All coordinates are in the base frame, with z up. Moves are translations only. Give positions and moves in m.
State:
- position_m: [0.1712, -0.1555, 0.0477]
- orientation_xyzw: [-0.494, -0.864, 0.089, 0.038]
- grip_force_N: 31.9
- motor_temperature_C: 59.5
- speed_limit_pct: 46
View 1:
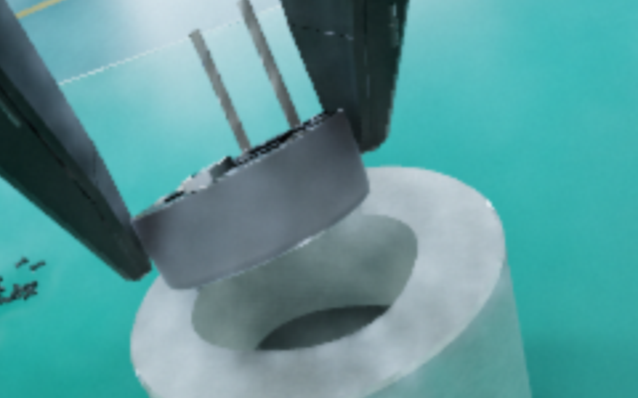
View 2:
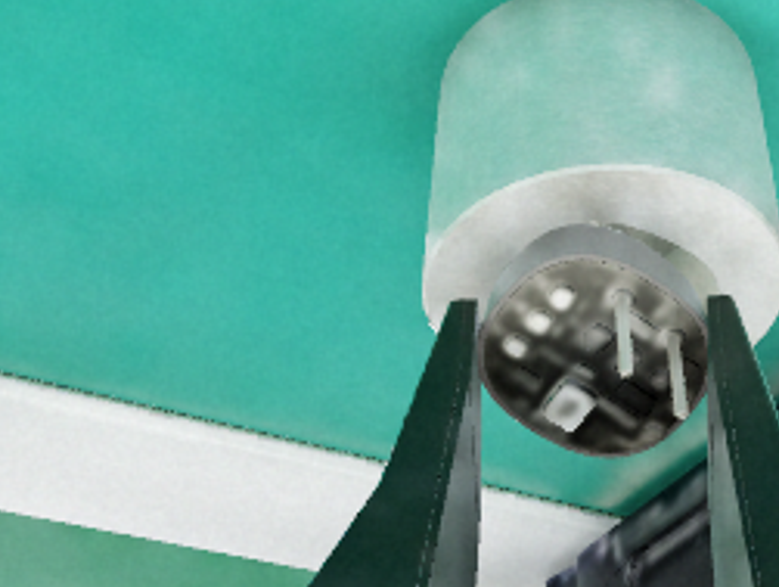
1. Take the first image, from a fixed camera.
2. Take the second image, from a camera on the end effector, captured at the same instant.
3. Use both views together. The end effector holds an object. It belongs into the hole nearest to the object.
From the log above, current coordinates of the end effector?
[0.1712, -0.1555, 0.0477]

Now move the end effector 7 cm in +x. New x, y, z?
[0.2412, -0.1555, 0.0477]
